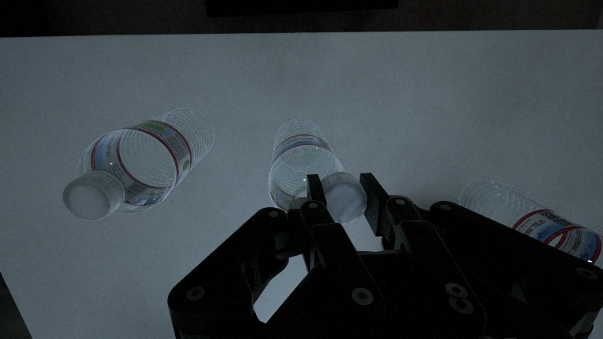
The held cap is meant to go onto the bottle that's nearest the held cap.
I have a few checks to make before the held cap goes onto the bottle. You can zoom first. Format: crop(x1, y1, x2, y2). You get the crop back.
crop(240, 100, 400, 260)
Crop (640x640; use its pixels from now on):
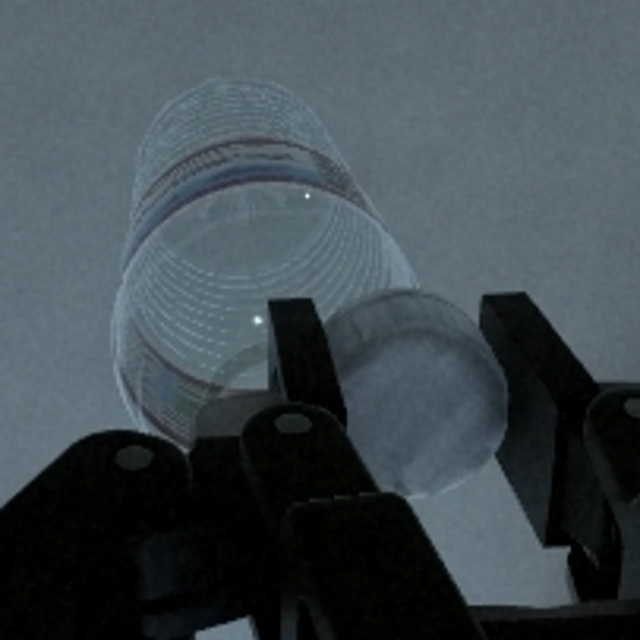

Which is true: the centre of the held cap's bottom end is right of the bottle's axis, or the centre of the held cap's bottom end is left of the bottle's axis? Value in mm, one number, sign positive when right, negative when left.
19.6

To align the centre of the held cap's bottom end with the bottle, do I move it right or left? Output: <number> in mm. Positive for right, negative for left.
-19.6

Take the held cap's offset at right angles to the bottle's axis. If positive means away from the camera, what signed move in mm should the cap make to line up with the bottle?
+11.8 mm

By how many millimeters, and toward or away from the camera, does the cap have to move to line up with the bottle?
11.8 mm away from the camera.

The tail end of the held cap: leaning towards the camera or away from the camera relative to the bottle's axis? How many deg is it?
away, 1°
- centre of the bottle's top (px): (285, 420)
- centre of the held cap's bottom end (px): (397, 373)
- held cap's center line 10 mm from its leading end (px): (409, 402)
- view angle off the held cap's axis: 28°
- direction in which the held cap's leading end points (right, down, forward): [-0.05, -0.35, 0.93]
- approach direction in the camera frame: [-0.06, -0.34, 0.94]
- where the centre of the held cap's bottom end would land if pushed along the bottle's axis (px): (377, 328)
